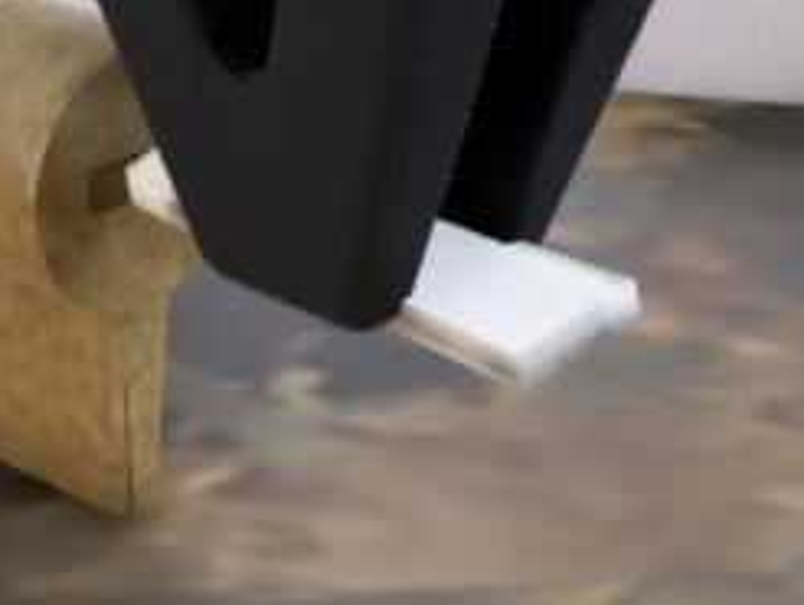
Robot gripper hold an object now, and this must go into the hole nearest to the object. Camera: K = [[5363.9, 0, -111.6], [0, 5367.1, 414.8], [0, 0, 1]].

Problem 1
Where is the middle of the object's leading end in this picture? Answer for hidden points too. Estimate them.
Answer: (153, 161)

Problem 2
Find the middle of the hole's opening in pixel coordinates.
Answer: (140, 176)

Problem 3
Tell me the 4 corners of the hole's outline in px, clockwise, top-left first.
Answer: (87, 169), (193, 135), (193, 183), (87, 218)

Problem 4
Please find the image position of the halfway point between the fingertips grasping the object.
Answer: (366, 280)

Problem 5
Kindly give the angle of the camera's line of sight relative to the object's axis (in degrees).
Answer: 42 degrees

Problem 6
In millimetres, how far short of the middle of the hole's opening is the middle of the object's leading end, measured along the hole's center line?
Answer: 2 mm

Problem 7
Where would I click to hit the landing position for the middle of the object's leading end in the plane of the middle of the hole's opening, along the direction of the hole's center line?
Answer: (134, 153)

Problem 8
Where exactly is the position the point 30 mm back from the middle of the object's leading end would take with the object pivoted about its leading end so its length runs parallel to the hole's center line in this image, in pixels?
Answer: (511, 303)

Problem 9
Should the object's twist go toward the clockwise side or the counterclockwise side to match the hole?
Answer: clockwise

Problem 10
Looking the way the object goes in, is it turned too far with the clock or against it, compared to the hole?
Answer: Against it

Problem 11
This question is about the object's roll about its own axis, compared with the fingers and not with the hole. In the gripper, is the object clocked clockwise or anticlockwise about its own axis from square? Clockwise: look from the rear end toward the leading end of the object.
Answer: Anticlockwise

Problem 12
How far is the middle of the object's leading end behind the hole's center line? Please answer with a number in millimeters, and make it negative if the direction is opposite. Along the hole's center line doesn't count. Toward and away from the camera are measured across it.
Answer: -1

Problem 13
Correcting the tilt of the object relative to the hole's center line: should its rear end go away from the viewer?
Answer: Yes
